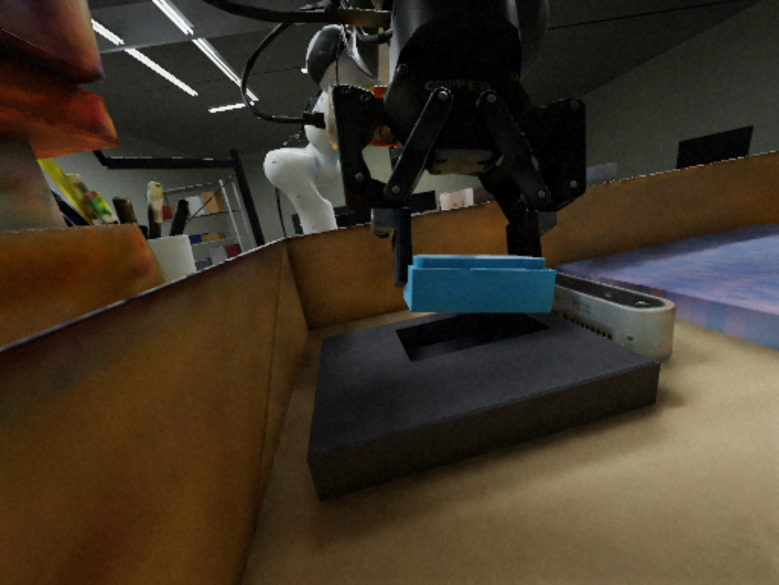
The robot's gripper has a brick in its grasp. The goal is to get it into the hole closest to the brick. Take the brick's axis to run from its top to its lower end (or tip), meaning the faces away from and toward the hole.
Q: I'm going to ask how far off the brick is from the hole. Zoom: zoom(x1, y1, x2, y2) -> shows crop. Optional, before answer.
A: zoom(330, 190, 610, 470)
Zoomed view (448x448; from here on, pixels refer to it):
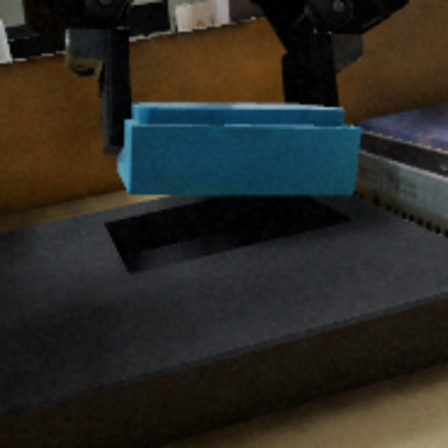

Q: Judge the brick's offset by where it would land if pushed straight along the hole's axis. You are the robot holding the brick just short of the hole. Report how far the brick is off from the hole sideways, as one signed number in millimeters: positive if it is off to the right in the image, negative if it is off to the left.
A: +3 mm

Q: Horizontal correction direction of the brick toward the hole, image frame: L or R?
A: L

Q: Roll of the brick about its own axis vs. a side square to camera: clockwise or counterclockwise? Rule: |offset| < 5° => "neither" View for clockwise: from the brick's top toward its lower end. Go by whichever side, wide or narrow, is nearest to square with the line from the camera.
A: Counterclockwise

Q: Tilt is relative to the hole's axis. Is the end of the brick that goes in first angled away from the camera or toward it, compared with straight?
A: toward

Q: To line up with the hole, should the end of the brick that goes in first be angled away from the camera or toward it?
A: away

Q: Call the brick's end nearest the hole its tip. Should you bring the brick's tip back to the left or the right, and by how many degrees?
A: The right, 8°

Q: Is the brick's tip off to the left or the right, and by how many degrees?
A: The left, 8°

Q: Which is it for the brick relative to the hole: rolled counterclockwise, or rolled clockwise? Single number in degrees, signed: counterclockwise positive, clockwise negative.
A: -7
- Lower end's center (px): (224, 182)
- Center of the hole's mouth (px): (217, 221)
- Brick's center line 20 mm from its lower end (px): (228, 118)
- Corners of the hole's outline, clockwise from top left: (103, 223), (282, 182), (353, 220), (129, 274)
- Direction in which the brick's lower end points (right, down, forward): [-0.01, 0.98, 0.19]
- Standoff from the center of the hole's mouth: 13 mm
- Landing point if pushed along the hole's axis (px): (227, 221)
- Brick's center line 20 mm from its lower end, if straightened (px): (218, 120)
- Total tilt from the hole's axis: 12°
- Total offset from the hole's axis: 3 mm
